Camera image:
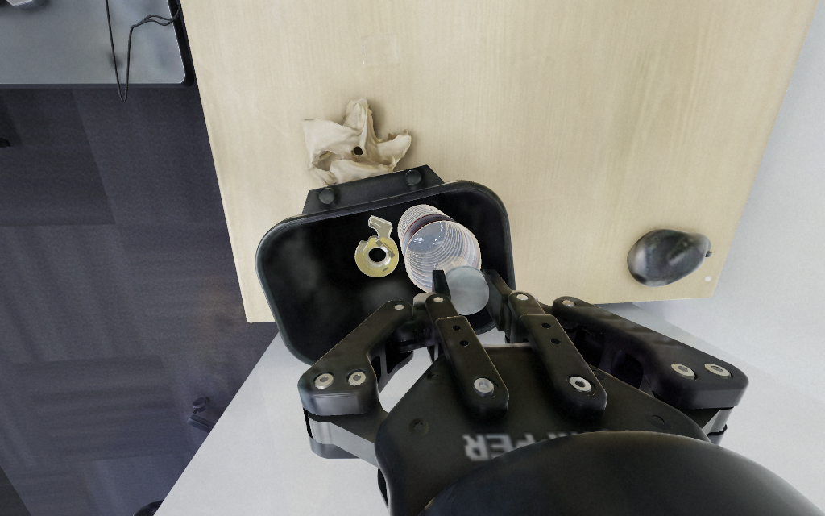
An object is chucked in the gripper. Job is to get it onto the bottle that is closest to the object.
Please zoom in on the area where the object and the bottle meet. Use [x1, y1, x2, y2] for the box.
[390, 240, 490, 340]
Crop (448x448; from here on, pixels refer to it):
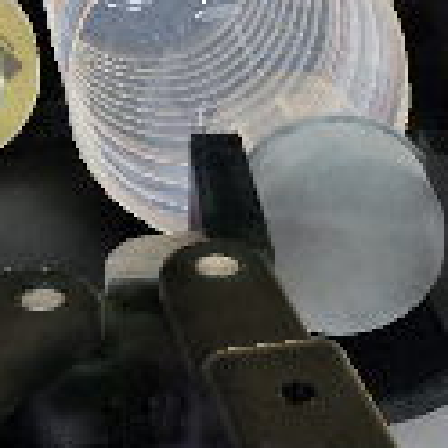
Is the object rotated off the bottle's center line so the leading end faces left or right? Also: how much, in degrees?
Right, 6 degrees
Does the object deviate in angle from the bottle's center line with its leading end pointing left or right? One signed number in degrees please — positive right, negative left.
6
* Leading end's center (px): (329, 207)
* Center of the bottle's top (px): (304, 179)
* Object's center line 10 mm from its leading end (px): (342, 242)
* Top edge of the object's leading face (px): (337, 110)
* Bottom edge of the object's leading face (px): (322, 298)
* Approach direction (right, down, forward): [-0.10, -0.29, 0.95]
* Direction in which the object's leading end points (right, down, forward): [0.00, -0.36, 0.93]
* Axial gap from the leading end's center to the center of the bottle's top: 11.7 mm
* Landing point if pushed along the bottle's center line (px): (307, 176)
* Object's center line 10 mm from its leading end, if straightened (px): (350, 237)
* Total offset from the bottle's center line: 0.7 mm
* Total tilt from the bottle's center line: 7 degrees
